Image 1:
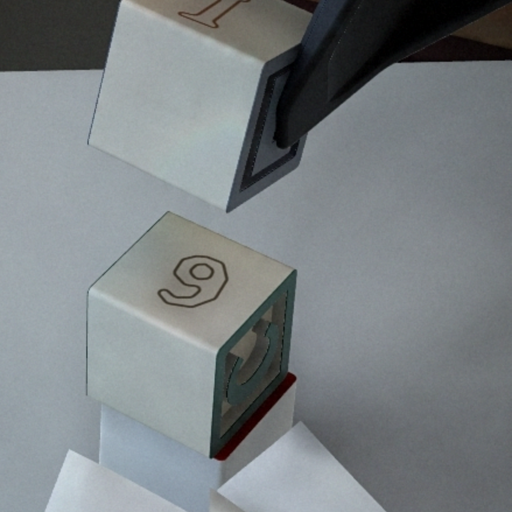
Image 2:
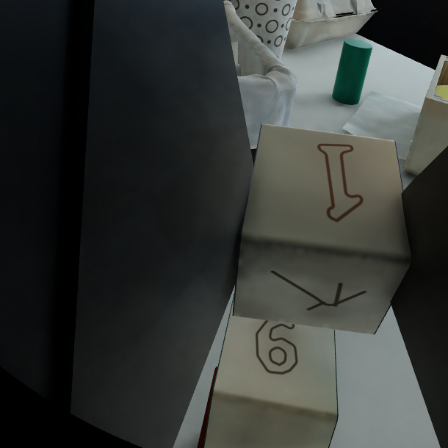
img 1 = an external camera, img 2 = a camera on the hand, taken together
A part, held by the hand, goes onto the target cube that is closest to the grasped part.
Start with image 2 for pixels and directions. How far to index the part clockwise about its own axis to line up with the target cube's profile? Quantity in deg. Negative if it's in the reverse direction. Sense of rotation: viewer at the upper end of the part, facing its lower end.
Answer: 1
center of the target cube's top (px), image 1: (193, 278)
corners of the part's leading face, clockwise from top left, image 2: (252, 202), (365, 216), (374, 336), (231, 318)
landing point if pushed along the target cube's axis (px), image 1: (186, 274)
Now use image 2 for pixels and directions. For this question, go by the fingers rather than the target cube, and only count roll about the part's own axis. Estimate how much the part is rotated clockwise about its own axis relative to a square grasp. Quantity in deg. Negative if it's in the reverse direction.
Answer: -2
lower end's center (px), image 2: (306, 261)
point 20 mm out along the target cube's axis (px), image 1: (197, 200)
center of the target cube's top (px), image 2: (280, 346)
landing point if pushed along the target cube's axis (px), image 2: (286, 348)
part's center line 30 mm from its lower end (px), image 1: (233, 14)
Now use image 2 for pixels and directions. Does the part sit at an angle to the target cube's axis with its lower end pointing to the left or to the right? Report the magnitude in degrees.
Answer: right, 1°
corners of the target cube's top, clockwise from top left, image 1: (85, 288), (169, 207), (299, 267), (218, 352)
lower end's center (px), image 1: (193, 157)
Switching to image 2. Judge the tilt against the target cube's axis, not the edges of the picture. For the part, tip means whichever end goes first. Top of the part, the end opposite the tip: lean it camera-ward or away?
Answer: Away
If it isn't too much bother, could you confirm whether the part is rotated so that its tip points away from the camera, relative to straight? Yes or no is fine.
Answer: Yes
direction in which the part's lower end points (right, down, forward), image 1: [-0.21, 0.85, 0.48]
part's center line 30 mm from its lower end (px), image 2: (323, 181)
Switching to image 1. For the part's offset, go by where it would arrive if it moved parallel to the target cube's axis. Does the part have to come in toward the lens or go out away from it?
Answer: in
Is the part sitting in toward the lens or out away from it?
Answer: out
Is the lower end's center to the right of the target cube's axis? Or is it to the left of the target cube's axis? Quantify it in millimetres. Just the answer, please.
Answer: left, 1.3 mm
